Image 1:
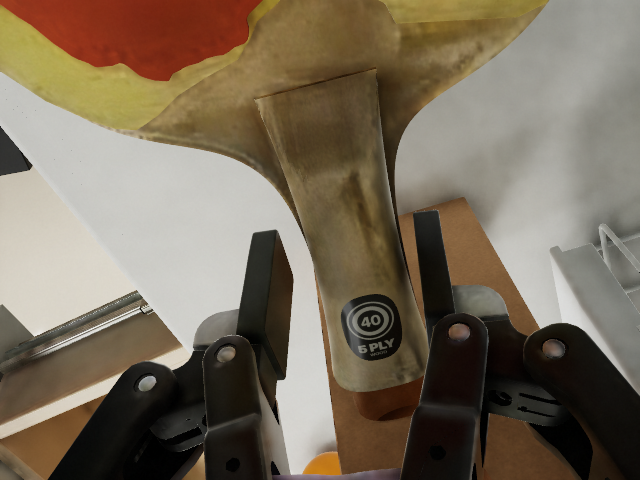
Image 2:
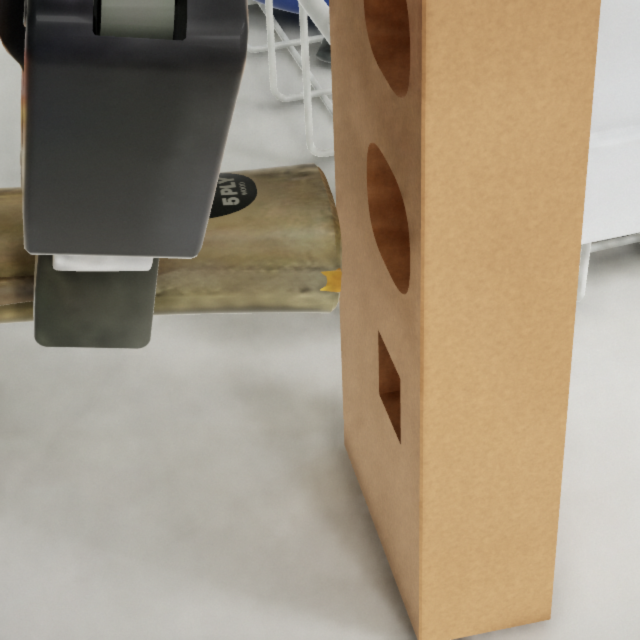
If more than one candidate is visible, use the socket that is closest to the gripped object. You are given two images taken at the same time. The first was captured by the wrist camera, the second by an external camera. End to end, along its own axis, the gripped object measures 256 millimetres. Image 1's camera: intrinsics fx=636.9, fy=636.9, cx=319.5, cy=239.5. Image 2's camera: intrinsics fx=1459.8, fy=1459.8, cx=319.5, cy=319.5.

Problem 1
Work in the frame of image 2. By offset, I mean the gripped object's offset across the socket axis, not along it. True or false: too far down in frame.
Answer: True
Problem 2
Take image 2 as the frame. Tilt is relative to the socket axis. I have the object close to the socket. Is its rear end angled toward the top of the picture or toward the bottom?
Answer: Top
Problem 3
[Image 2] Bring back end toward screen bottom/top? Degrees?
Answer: Toward screen bottom, 6°
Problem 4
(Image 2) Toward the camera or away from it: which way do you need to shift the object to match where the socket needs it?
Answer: Away
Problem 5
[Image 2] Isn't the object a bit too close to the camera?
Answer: Yes
